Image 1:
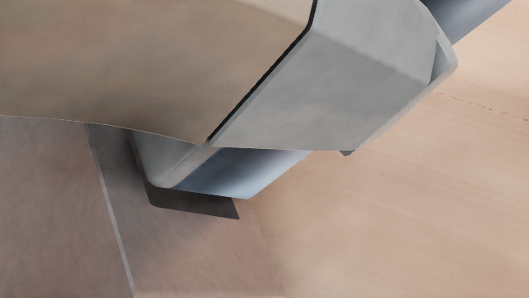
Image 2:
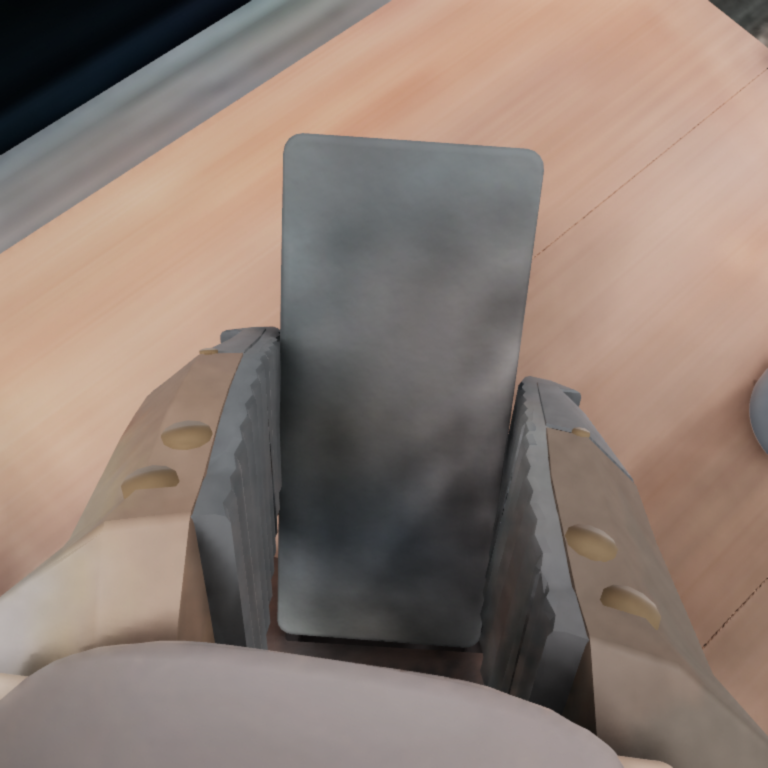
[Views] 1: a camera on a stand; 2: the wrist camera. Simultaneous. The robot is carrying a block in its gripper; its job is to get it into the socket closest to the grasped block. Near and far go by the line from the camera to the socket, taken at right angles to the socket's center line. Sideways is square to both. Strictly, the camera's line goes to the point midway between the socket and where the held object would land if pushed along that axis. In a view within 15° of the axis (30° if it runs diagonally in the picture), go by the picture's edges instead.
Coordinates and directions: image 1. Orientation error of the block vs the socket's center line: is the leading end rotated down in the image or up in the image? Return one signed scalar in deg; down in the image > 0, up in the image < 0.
3
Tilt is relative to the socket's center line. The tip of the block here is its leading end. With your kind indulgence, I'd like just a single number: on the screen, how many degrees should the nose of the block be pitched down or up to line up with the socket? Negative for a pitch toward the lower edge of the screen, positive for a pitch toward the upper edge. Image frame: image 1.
+3°
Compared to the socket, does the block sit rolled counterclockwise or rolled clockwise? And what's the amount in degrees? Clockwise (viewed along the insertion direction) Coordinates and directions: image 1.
1° clockwise
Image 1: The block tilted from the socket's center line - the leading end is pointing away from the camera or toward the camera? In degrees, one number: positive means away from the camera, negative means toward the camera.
4
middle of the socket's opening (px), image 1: (167, 126)
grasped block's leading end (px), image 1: (169, 114)
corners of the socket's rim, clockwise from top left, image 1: (93, 29), (180, 67), (240, 220), (150, 206)
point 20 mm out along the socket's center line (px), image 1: (221, 82)
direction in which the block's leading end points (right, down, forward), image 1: [-0.69, 0.55, 0.47]
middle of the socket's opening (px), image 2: (387, 609)
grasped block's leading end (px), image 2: (380, 602)
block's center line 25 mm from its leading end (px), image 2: (386, 526)
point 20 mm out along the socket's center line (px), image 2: (392, 545)
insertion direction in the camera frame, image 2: [-0.07, 0.97, 0.23]
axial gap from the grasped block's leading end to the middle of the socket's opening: 2.2 mm
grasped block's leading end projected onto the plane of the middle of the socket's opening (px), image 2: (379, 609)
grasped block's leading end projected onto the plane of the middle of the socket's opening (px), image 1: (164, 118)
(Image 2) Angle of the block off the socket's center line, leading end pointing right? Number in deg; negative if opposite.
0
